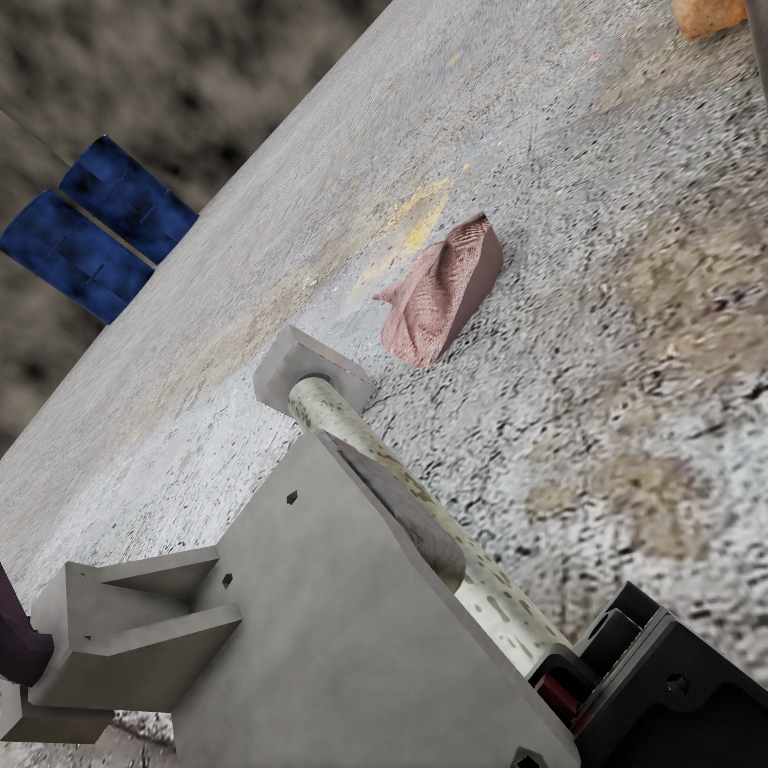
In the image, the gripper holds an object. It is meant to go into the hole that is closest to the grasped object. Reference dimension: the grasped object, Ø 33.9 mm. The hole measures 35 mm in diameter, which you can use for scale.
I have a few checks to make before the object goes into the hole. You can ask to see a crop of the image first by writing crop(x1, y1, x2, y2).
crop(240, 310, 400, 470)
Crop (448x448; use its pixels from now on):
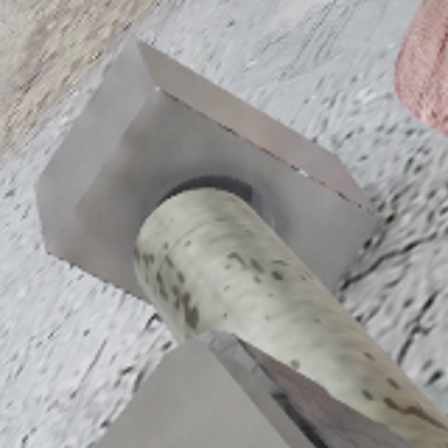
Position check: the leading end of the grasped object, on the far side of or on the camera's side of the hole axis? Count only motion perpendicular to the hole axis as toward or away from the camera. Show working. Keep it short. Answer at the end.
Leading end at [200, 252], hole at [210, 235]
Gap along the axis ≈ 25.4 mm
Pushed straight in, it lands at [184, 213]
Its miss has a component of 30.9 px towards the camera
Scale that way ≈ 3.39 px/mm
Offset = 30.9 / 3.39 = 9.1 mm
Final answer: Camera's side
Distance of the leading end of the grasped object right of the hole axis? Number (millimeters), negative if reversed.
-4.2
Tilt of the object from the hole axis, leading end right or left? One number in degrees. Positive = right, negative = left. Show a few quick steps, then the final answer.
Leading end at [200, 252]
50 mm back along its center line: [263, 333]
If it were straight, that would be at [237, 343]
The difference has a component of 27.7 px right
At about 4.56 px/mm, that's 27.7 / 4.56 = 6.1 mm
Its tail end leans asin(6.1 / 50) = 7° that way, so its leading end points left
Final answer: -7
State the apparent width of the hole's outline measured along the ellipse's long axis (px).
131 px
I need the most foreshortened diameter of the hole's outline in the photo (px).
117 px
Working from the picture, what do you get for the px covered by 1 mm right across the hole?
3.7
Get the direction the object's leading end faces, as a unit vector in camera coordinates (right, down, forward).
[-0.40, -0.33, 0.85]
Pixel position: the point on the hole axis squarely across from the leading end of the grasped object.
[227, 275]
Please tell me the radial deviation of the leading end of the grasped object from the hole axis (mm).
10.0 mm
